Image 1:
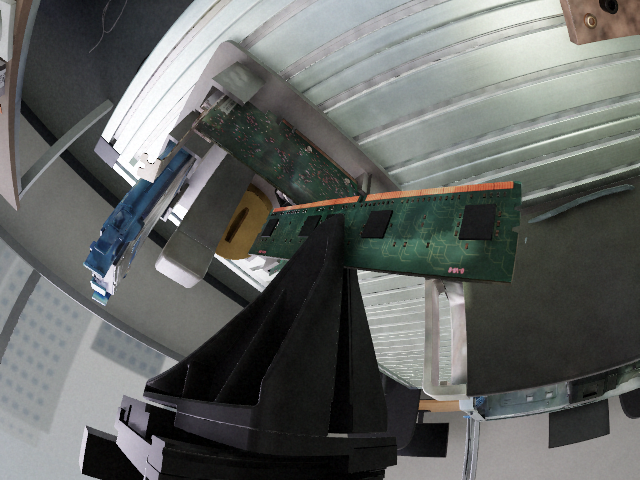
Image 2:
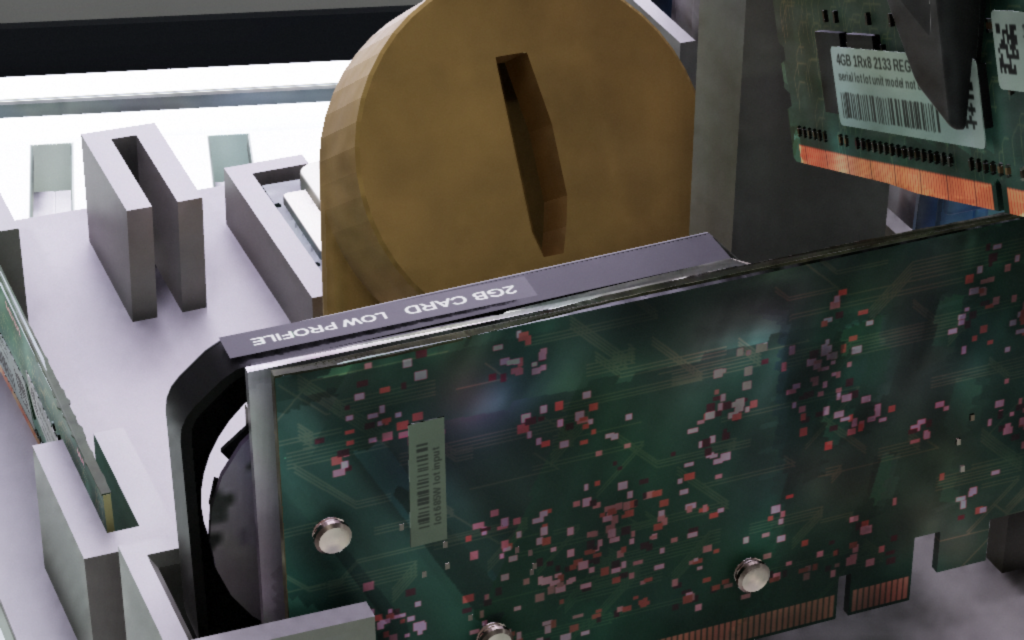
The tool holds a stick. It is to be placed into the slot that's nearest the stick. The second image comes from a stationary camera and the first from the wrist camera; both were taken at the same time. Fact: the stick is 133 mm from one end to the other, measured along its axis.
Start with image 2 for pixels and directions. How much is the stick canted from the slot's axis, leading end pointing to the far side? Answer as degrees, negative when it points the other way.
9
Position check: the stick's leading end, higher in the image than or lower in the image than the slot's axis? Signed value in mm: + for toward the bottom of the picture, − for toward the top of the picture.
-1.6
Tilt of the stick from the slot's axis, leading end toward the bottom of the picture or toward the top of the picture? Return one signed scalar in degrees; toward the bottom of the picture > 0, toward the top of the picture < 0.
-9
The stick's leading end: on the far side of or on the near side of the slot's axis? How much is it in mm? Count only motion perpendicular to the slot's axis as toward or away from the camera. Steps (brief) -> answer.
Leading end at (783, 53), slot at (537, 154)
Gap along the axis ≈ 96.4 mm
Pushed straight in, it lands at (548, 140)
Its miss has a component of 14.9 px to the far side
Scale that way ≈ 5.34 px/mm
Offset = 14.9 / 5.34 = 2.8 mm
=> Far side, 2.8 mm
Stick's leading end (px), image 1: (260, 231)
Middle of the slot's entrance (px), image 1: (236, 224)
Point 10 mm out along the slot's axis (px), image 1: (238, 224)
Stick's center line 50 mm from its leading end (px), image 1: (314, 230)
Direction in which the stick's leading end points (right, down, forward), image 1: [-0.63, -0.01, 0.77]
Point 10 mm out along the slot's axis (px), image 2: (557, 146)
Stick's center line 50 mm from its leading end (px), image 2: (917, 68)
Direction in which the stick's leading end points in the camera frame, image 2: [-0.23, -0.13, 0.96]
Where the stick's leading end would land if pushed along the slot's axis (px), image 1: (233, 224)
